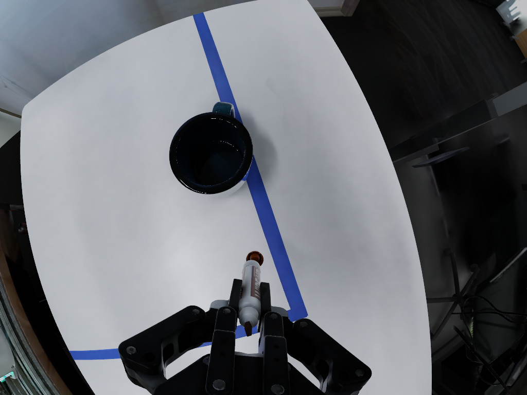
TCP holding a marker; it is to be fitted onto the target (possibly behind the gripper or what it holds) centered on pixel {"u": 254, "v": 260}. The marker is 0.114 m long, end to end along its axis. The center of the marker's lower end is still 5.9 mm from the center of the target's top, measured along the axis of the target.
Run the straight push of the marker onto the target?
No. Tilt the marker's tail end 8° up in the image, pivoting on its leading end. Move the marker 3.6 mm right and 6.7 mm up in the image. Then push it straight on.
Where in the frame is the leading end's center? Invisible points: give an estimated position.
[251, 267]
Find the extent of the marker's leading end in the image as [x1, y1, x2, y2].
[242, 259, 260, 275]
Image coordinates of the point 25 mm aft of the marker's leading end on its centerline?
[251, 277]
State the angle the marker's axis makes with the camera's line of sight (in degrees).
20
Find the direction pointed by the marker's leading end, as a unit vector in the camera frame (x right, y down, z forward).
[-0.03, -0.06, 1.00]
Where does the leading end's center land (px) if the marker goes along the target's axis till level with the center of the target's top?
[251, 266]
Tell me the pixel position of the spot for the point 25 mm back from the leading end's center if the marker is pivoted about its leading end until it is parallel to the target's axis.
[251, 273]
